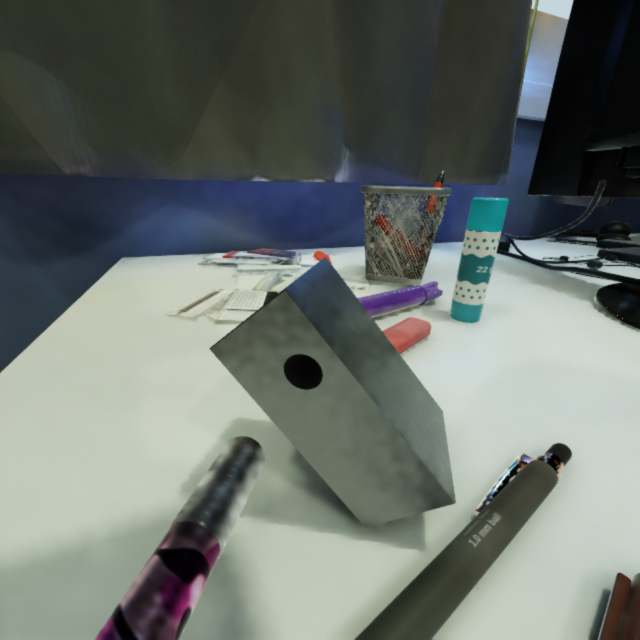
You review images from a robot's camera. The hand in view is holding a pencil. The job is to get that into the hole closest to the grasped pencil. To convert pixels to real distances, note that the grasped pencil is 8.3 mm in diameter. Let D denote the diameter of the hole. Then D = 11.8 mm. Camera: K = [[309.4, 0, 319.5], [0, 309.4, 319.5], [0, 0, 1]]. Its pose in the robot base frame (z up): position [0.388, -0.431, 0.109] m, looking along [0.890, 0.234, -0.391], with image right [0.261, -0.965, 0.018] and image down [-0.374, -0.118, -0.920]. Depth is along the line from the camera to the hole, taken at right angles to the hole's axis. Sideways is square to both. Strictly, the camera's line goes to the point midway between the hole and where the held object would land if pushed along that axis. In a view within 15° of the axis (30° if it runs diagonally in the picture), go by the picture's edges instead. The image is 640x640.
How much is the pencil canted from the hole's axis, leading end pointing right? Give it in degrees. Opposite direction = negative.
-2

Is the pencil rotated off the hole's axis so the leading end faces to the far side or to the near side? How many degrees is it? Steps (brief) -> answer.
Leading end at (246, 451)
20 mm back along its center line: (187, 553)
If it were straight, that would be at (177, 561)
The difference has a component of 9.8 px to the near side
At about 3.6 px/mm, that's 9.8 / 3.6 = 2.7 mm
Its back end leans asin(2.7 / 20) = 8° that way, so its leading end points to the far side
Final answer: far side, 8°

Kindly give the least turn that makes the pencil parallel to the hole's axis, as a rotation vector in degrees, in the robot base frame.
[0, -6, -5]

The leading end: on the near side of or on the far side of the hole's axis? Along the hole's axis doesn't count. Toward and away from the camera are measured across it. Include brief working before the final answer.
Leading end at (246, 451), hole at (302, 372)
Gap along the axis ≈ 32.5 mm
Pushed straight in, it lands at (299, 366)
Its miss has a component of 2.9 px to the near side
Scale that way ≈ 2.82 px/mm
Offset = 2.9 / 2.82 = 1.0 mm
Final answer: near side

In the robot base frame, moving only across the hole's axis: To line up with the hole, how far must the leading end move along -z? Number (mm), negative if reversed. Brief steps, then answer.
Move right ≈ 1.6 mm, along [0.00, -0.89, -0.45]
Move to the far side ≈ 1.0 mm, along [0.00, 0.45, -0.89]
z: 1.6 × -0.45 + 1.0 × -0.89 = -1.6 mm
Final answer: 1.6

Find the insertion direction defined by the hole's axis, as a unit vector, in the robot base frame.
[1.00, 0.00, 0.00]
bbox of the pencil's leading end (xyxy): [226, 433, 266, 469]
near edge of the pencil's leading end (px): (255, 436)
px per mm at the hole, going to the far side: 2.8
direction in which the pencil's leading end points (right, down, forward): [0.17, -0.28, 0.94]
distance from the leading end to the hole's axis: 1.9 mm
